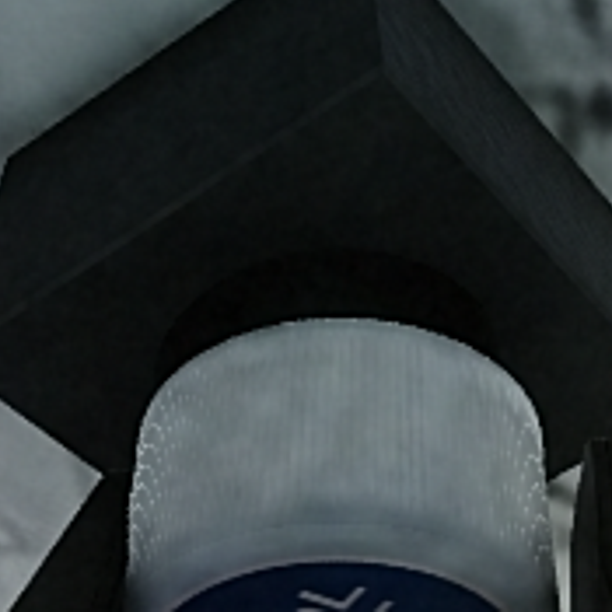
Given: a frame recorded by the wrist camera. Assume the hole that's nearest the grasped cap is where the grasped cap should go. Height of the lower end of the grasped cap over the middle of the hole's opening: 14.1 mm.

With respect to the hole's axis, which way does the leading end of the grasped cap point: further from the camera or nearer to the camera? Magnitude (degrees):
nearer, 5°

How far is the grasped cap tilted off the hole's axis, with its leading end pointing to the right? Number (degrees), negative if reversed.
4

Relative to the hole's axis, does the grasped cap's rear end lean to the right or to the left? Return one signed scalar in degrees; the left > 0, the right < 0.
4
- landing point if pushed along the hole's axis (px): (334, 312)
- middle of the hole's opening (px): (330, 383)
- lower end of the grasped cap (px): (341, 450)
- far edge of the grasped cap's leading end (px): (347, 563)
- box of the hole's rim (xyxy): [152, 249, 502, 501]

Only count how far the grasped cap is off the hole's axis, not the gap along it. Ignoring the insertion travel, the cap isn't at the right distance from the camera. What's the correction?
Move it farther from the camera.

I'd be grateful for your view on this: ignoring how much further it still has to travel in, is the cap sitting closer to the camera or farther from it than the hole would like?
closer
